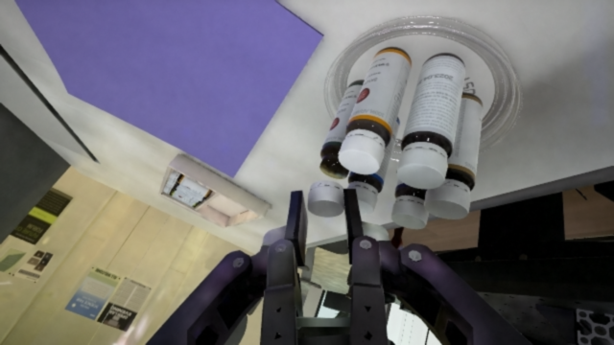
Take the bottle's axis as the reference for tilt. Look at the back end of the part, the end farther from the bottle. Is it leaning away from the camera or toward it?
Toward it

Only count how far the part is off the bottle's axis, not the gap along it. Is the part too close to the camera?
No.

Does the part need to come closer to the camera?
Yes.

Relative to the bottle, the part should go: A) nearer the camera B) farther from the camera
A

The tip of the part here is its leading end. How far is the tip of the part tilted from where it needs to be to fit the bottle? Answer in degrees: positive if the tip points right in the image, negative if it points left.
-14°

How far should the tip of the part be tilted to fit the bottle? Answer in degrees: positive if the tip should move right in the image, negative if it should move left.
+14°

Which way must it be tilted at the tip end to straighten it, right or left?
right
